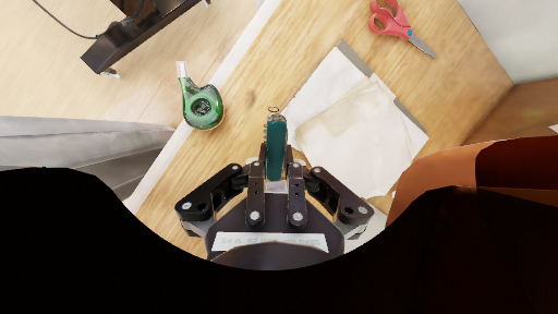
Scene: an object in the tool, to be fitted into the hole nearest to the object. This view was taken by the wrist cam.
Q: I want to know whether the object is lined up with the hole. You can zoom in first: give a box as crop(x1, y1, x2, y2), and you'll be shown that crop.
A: crop(240, 110, 350, 220)
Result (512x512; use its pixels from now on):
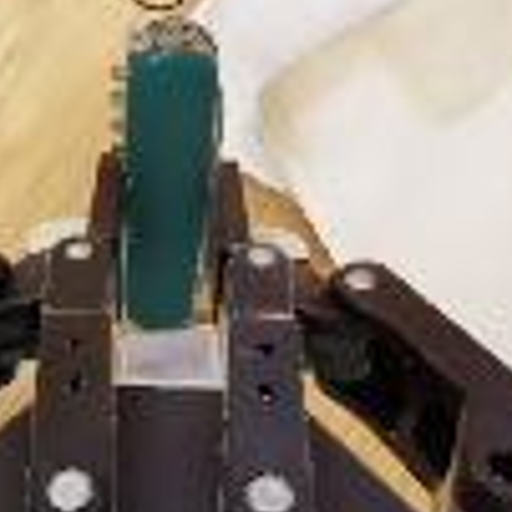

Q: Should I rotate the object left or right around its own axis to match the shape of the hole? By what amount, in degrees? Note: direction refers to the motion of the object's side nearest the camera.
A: right, 12.3°

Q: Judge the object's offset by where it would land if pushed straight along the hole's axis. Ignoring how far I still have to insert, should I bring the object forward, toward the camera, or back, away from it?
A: I should bring it forward.

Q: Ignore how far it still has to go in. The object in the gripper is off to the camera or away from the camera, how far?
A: Away from the camera, 12.1 mm.

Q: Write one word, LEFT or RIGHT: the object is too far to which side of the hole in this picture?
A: LEFT

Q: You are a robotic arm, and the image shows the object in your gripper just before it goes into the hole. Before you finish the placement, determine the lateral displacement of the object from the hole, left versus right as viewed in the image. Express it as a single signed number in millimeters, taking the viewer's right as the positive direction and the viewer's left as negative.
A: -4.1 mm

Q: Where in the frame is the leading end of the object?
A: (158, 314)

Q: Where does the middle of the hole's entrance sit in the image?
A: (172, 363)

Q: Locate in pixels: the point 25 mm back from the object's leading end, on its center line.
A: (160, 254)

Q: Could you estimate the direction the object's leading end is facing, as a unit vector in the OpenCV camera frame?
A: [-0.05, 0.72, 0.70]

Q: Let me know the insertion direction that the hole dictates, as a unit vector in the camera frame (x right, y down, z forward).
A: [-0.02, 0.72, 0.70]

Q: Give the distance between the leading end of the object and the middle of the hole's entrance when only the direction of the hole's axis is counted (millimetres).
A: 6.1 mm

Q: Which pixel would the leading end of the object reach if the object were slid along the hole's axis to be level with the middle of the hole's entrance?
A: (158, 328)

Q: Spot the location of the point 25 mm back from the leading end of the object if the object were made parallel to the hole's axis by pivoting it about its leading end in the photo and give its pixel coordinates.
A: (158, 254)
